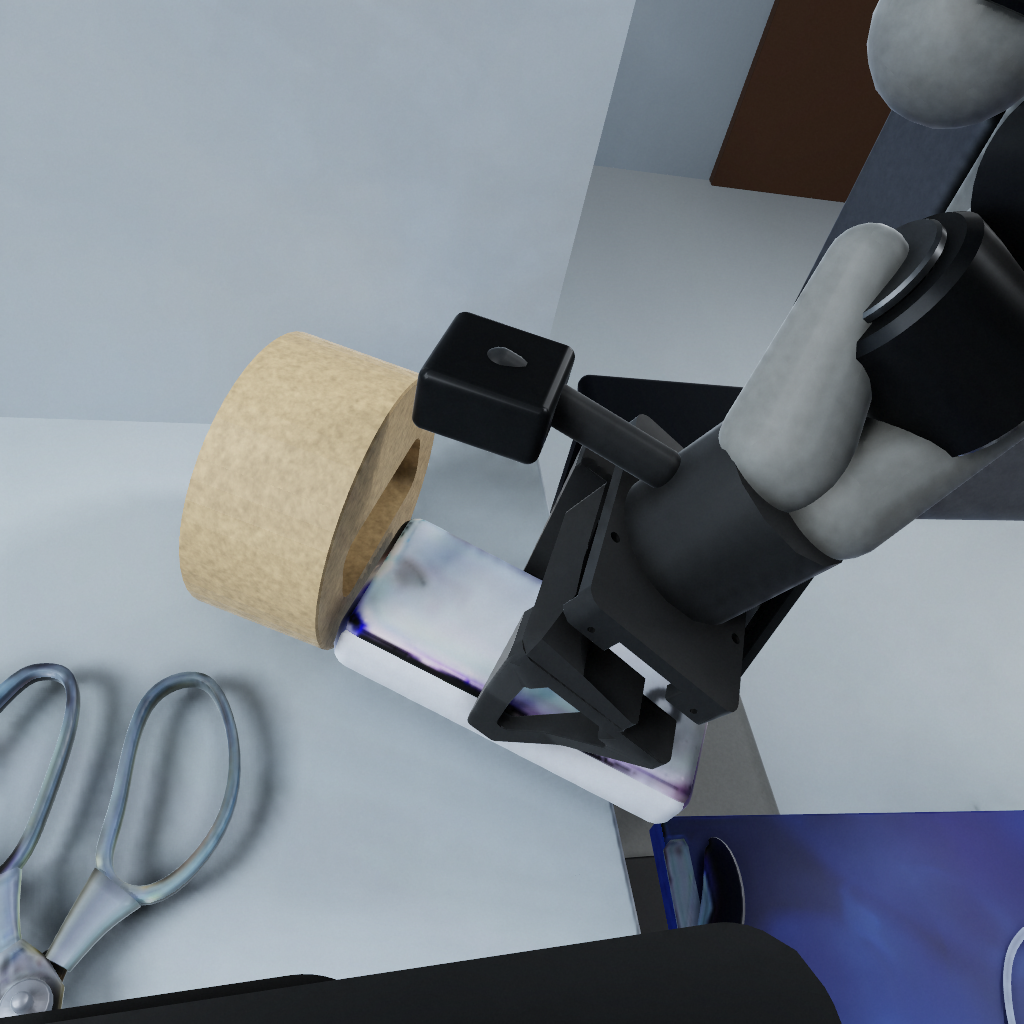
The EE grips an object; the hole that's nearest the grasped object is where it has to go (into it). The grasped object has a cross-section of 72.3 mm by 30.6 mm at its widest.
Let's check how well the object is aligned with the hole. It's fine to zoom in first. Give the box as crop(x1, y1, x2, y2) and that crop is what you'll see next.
crop(230, 340, 820, 930)
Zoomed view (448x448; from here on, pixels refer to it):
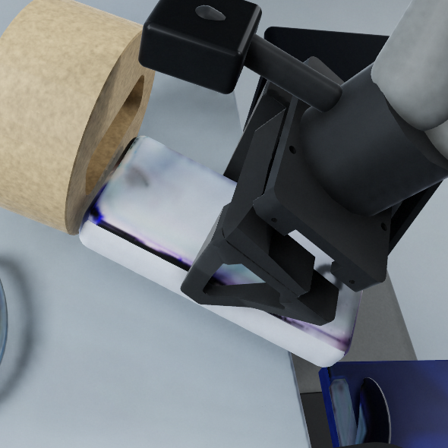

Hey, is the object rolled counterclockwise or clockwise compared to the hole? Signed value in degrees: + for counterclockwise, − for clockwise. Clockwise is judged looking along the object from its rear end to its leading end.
-2.3

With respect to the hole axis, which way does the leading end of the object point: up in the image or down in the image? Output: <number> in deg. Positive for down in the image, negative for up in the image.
-6.5

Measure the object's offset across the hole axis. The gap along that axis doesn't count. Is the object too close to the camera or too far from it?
Too far

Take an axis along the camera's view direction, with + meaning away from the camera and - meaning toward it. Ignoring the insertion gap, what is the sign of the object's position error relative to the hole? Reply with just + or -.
+

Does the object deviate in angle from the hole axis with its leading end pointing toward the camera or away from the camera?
Toward

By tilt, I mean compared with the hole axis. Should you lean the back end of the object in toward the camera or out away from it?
toward

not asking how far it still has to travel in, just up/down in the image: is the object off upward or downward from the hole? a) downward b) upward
a

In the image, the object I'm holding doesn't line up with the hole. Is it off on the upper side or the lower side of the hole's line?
lower

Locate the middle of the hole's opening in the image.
(116, 132)

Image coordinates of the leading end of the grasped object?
(105, 182)

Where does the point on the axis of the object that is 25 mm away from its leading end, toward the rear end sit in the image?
(145, 203)

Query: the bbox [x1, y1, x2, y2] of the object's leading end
[74, 133, 133, 235]

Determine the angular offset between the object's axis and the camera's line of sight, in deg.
84.3

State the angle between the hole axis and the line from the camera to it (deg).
77.1

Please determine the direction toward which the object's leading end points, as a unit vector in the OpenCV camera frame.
[-0.89, -0.46, -0.01]

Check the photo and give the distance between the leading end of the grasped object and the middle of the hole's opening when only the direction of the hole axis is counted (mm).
2.1

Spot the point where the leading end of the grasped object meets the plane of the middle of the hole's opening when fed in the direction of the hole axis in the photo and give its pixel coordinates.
(101, 181)

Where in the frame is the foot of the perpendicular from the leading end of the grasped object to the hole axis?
(120, 133)

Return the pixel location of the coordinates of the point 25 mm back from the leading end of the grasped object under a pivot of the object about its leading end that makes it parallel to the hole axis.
(147, 198)
